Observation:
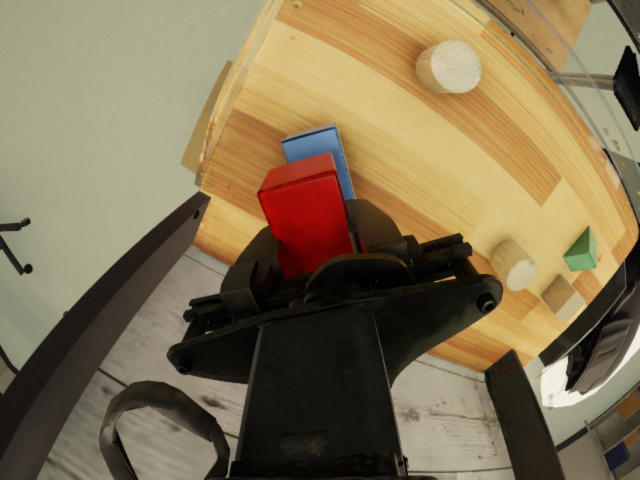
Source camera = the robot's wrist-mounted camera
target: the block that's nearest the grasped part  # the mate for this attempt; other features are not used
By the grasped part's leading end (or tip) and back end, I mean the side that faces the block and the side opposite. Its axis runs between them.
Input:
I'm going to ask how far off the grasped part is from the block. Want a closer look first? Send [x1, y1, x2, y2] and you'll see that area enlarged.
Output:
[200, 70, 440, 310]
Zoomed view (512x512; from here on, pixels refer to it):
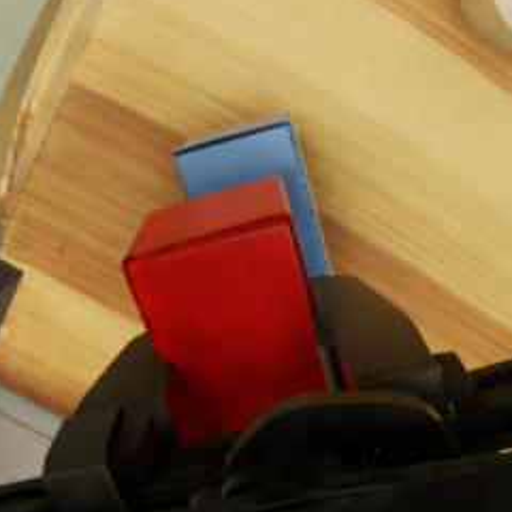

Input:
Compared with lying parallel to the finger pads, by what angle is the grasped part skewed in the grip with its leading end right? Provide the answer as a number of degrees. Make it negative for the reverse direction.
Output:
0

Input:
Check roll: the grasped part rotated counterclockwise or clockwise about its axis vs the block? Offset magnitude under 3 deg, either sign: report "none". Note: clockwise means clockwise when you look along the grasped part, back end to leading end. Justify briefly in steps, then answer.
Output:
Across its leading end, its midline runs from (190, 336) to (315, 303)
Matched to the block, that would run from (190, 336) to (315, 303)
So it's rolled about 0°
Answer: none

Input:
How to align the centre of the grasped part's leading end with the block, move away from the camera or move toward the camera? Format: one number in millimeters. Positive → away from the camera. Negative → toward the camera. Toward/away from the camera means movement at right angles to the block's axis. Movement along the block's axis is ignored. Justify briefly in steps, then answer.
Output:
Leading end at (252, 320), block at (263, 253)
Gap along the axis ≈ 19.4 mm
Pushed straight on, it lands at (257, 288)
Its miss has a component of 35.2 px away from the camera
Scale that way ≈ 3.78 px/mm
Offset = 35.2 / 3.78 = 9.3 mm
Answer: -9.3

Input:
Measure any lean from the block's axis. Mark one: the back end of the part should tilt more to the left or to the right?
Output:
left

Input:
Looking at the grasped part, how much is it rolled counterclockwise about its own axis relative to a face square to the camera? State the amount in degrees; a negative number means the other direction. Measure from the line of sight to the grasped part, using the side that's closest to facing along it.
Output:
14
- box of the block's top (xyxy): [169, 118, 348, 371]
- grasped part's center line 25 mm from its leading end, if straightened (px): (243, 376)
